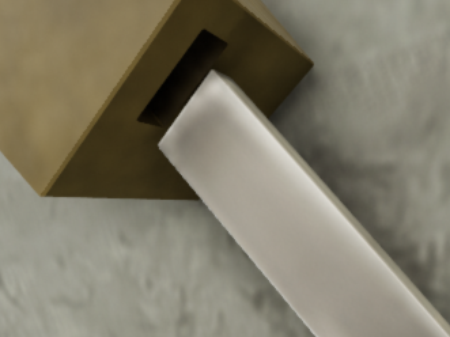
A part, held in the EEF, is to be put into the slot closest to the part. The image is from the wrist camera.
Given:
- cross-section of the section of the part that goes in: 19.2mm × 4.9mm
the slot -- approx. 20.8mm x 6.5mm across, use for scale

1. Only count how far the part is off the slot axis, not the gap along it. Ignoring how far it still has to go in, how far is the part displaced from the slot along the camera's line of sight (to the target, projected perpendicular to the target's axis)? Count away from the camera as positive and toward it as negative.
+4.7 mm
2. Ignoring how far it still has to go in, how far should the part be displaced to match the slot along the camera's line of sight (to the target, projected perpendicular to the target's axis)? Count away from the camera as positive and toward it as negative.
-4.7 mm
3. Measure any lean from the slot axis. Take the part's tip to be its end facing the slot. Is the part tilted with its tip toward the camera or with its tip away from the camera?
It's tilted 4° with its tip away from the camera.
